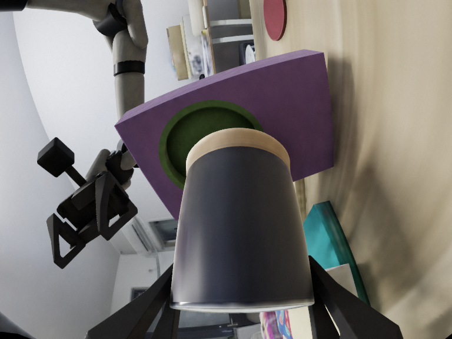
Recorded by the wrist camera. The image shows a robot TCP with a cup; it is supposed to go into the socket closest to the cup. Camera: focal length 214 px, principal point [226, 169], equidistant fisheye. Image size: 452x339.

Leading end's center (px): [238, 167]
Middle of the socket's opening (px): [213, 154]
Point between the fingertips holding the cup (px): [242, 266]
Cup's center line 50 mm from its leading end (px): [239, 225]
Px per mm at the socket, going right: 1.2
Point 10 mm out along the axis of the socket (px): [214, 160]
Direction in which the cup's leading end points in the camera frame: [0.01, -0.76, 0.65]
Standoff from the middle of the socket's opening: 0.0168 m
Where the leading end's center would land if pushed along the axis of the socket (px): [234, 156]

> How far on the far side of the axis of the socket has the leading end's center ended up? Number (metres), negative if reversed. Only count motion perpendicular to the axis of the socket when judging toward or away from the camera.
0.0066

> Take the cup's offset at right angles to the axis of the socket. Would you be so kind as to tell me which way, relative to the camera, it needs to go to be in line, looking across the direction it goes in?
Toward the camera

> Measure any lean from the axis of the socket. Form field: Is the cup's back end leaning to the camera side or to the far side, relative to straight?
The back end leans 14° to the far side.

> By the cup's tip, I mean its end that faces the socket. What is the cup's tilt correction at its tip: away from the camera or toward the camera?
The tip needs 14° away from the camera.

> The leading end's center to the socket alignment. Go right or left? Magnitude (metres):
Left, 0.0170 m

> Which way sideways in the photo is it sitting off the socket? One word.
right

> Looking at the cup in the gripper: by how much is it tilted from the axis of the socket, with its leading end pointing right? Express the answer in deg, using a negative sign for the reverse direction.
10

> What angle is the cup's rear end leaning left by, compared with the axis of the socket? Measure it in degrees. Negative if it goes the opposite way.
10
